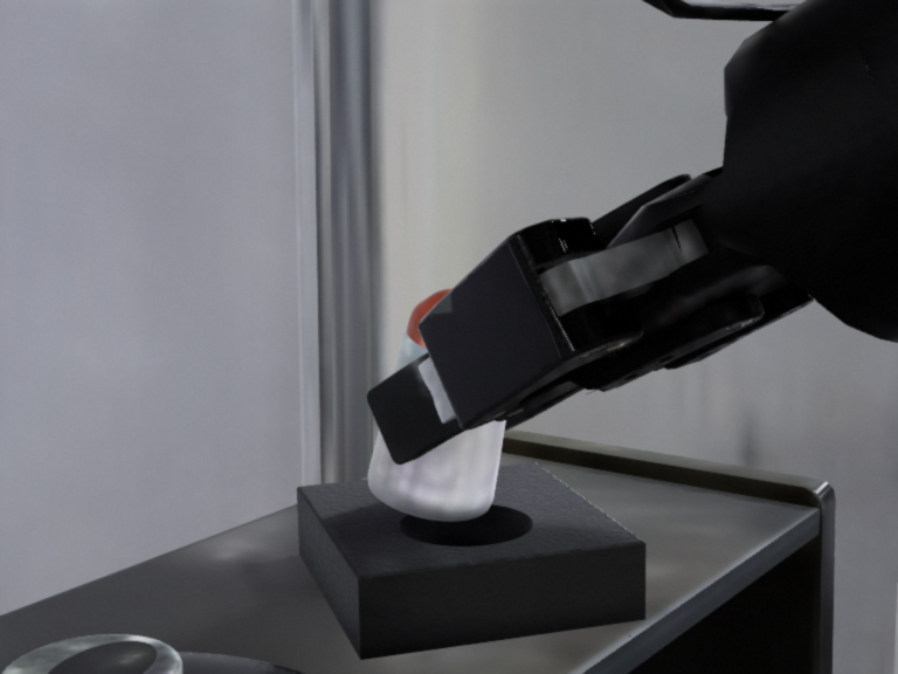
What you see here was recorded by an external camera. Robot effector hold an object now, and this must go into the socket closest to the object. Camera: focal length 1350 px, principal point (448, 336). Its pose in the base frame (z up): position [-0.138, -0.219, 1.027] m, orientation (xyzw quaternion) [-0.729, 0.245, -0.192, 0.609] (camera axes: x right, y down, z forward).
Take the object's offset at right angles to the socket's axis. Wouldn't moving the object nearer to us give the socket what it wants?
Yes
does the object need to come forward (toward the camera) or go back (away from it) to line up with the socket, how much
forward, 8.8 mm
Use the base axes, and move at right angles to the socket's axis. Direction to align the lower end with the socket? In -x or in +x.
+x
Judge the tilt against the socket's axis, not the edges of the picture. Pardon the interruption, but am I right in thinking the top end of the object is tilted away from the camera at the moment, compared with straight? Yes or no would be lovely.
No
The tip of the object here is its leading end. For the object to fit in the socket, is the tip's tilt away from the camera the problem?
Yes
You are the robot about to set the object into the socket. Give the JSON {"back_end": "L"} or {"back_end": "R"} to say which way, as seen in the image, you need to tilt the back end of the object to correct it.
{"back_end": "L"}
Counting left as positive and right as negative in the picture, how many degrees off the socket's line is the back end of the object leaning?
-11.8°
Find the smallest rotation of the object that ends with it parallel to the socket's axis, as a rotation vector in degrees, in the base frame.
[-14, -4, 0]
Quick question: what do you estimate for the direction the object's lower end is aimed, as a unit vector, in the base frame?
[-0.08, 0.24, -0.97]
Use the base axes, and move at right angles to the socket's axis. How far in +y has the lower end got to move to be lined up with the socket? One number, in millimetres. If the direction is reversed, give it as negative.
-12.9
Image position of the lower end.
(429, 492)
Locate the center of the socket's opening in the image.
(465, 523)
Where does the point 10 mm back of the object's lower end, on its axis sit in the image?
(436, 459)
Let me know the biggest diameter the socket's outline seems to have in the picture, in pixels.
134 px
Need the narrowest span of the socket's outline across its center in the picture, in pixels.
43 px
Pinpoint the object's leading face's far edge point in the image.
(431, 465)
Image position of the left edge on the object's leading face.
(367, 481)
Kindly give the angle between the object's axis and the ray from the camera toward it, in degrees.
64.4 degrees
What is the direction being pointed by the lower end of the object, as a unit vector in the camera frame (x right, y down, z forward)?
[-0.19, 0.93, 0.33]
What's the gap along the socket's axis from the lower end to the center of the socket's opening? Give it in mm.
6.4 mm
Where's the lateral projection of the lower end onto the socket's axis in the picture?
(465, 501)
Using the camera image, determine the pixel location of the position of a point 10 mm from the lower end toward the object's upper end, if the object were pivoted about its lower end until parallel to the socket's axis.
(428, 457)
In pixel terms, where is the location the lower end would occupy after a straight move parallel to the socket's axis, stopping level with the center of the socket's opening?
(430, 514)
